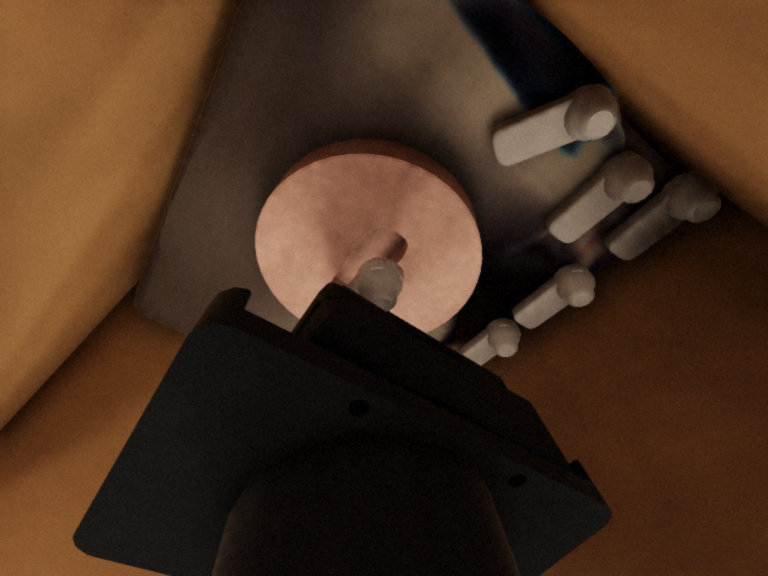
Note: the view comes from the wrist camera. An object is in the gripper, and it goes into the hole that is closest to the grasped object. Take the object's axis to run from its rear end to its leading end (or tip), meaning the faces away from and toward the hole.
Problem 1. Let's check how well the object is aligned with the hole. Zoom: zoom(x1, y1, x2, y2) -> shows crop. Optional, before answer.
zoom(290, 170, 470, 350)
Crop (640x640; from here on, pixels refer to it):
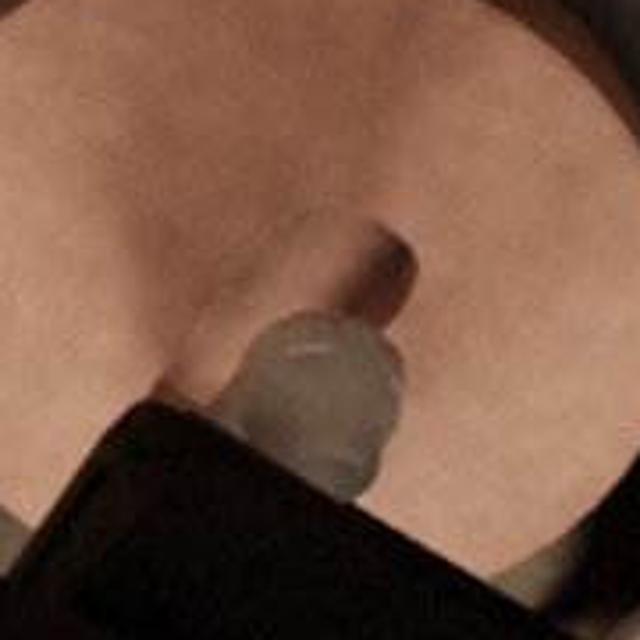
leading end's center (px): x=258, y=430
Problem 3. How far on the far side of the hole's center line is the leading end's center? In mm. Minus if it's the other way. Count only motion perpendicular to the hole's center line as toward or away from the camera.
0.1
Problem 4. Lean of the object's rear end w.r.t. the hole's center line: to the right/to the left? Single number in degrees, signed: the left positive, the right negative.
-7
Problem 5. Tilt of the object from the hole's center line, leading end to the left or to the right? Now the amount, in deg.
left, 7 degrees
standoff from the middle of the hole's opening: 19.2 mm
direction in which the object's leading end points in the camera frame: [-0.03, -0.72, 0.69]
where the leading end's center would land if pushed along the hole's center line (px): x=273, y=342
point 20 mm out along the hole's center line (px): x=258, y=434
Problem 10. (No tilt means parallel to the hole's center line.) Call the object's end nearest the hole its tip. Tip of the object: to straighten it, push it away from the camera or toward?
Away
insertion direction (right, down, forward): [0.07, -0.63, 0.78]
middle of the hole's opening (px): x=274, y=342
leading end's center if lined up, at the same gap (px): x=259, y=430
